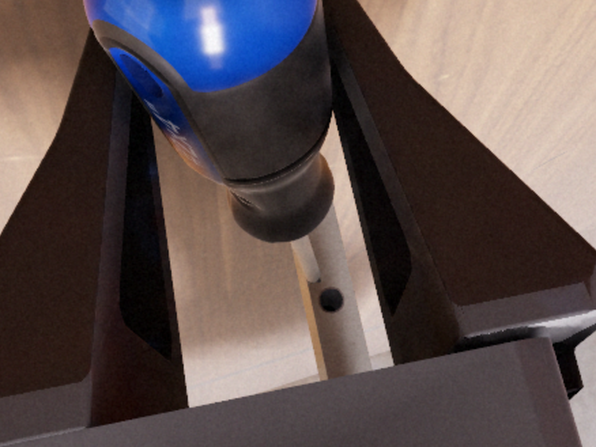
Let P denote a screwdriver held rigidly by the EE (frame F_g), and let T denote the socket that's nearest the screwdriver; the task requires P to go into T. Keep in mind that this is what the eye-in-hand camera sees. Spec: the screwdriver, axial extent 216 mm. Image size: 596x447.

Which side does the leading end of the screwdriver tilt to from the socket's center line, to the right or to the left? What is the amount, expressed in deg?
right, 7°
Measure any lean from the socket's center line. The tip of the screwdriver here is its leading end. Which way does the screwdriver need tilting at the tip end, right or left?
Left
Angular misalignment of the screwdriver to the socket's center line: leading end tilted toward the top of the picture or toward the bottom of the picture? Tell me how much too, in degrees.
up, 2°
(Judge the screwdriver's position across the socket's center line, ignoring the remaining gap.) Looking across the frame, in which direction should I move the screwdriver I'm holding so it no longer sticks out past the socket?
To the right.
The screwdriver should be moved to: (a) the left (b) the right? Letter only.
b
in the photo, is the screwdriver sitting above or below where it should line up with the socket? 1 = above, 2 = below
1
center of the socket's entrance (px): [331, 299]
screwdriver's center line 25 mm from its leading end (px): [309, 265]
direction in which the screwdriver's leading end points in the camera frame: [0.04, 0.30, 0.95]
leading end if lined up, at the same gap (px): [333, 294]
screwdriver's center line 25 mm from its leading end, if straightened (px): [318, 263]
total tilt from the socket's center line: 7°
